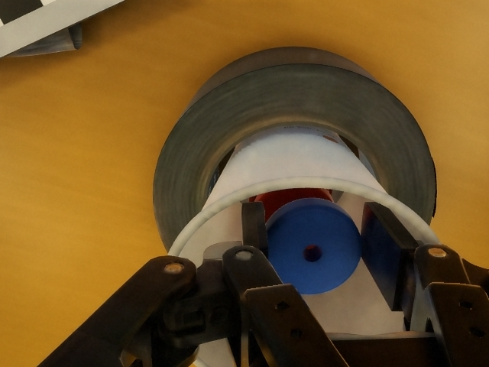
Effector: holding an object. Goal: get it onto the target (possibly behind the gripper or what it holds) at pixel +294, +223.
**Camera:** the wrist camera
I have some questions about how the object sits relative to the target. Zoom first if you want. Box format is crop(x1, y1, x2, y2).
crop(220, 110, 420, 310)
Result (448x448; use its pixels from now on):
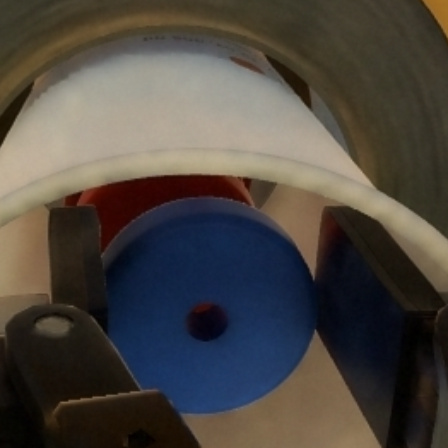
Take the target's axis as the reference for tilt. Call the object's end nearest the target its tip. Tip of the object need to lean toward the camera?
Yes
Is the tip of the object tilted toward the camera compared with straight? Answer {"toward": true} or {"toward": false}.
{"toward": false}
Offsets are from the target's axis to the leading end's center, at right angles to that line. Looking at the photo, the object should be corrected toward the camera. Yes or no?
No
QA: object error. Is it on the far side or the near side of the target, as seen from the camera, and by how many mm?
Near side, 4.6 mm
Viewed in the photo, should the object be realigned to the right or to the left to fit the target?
Left
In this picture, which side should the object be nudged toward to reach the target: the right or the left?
It should be nudged toward the left.
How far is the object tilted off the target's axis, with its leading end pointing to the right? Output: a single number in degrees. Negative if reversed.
-5
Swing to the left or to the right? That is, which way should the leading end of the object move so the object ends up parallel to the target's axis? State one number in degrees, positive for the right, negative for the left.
5
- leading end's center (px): [197, 293]
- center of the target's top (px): [166, 253]
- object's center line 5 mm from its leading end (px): [202, 307]
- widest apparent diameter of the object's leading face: 217 px
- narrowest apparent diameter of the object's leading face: 190 px
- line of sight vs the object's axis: 29 degrees
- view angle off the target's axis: 31 degrees
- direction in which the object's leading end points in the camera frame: [-0.03, -0.35, 0.94]
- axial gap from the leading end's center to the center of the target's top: 22.1 mm
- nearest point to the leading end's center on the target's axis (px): [174, 319]
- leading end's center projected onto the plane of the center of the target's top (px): [187, 229]
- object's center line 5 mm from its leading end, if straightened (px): [199, 310]
